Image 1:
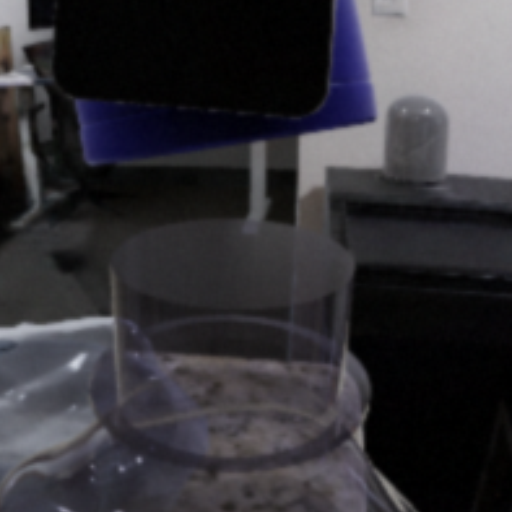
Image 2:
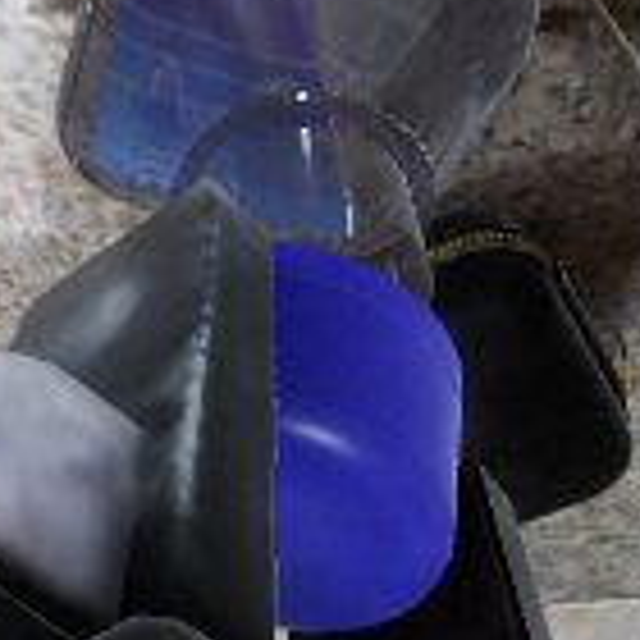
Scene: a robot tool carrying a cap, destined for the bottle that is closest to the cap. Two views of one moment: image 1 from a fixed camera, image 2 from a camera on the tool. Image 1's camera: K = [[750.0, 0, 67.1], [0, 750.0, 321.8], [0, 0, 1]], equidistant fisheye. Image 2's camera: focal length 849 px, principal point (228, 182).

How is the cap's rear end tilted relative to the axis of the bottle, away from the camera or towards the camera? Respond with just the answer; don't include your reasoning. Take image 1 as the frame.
Away

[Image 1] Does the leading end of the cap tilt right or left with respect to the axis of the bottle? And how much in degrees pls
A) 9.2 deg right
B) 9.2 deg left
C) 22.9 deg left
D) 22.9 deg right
A

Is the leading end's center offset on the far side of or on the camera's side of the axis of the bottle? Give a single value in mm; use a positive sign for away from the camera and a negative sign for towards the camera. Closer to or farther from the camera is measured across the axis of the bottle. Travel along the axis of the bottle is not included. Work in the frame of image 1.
4.3

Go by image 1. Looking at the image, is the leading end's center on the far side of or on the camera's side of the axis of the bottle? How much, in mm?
Far side, 4.3 mm
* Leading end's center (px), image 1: (232, 140)
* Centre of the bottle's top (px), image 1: (232, 257)
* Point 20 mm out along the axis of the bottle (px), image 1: (231, 62)
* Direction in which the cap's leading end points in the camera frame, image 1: [0.19, 0.96, 0.23]
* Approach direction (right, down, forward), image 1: [0.07, 0.90, 0.43]
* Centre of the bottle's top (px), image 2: (312, 297)
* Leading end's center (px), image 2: (291, 364)
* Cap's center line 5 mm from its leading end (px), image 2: (280, 407)
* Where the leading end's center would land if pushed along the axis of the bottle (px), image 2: (283, 278)
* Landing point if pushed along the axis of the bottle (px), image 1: (232, 243)

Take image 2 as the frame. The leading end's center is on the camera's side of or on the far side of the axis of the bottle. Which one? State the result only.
Camera's side

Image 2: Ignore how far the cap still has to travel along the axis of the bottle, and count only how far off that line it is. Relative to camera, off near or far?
Near

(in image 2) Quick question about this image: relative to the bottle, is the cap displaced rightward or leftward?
It's displaced leftward.

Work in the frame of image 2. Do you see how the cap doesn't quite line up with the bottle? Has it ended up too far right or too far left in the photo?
It's ended up too far left.
